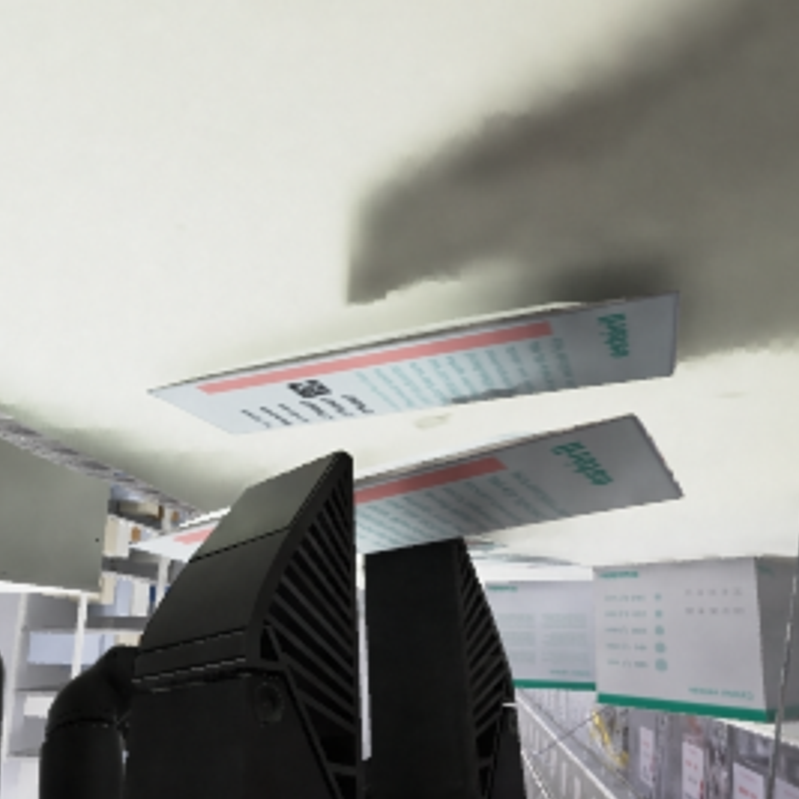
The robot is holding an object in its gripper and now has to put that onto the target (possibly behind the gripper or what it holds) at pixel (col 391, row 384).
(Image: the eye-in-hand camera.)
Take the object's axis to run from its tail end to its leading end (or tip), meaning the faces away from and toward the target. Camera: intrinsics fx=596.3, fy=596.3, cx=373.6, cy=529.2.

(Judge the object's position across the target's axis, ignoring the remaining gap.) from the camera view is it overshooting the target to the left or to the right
to the left

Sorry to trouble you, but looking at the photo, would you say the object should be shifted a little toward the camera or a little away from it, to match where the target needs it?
away

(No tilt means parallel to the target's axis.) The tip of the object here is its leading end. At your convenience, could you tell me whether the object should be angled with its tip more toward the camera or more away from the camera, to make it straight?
Toward

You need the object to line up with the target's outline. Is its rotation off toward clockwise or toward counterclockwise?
It's off toward counterclockwise.
